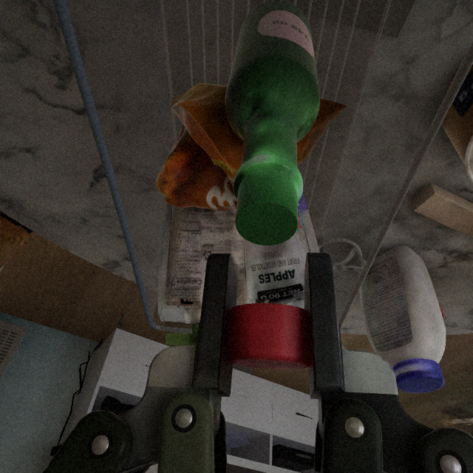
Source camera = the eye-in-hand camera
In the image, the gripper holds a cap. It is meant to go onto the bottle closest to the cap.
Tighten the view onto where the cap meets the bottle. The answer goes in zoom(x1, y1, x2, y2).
zoom(140, 150, 410, 420)
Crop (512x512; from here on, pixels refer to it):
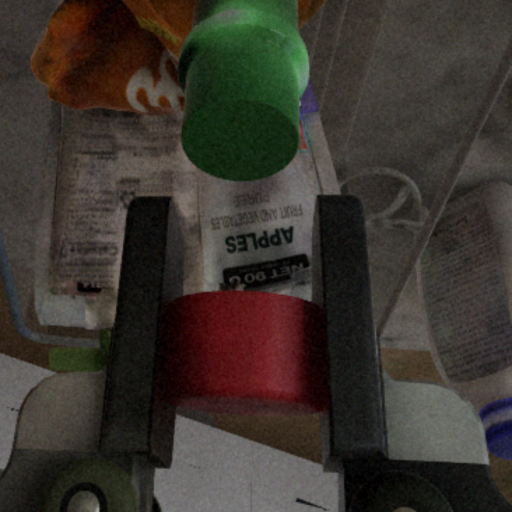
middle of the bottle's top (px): (239, 142)
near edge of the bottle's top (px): (240, 98)
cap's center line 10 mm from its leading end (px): (243, 378)
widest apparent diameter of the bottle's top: 119 px
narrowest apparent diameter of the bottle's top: 83 px
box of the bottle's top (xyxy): [180, 98, 299, 181]
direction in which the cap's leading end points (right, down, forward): [0.07, -0.90, 0.43]
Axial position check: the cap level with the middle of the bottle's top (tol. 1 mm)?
no
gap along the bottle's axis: 30.9 mm
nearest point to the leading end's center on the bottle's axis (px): (232, 291)
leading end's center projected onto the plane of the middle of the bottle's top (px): (249, 163)
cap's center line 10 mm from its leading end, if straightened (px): (243, 372)
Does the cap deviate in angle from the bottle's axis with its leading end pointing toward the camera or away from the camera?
toward
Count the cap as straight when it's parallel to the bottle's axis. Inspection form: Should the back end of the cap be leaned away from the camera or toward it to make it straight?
The back end should be leaned 17° toward the camera.
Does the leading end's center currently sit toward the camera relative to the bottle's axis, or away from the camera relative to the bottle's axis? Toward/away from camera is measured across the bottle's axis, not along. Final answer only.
away
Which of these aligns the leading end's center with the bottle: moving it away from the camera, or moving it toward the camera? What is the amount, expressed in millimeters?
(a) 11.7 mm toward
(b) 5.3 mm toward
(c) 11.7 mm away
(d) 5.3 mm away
b
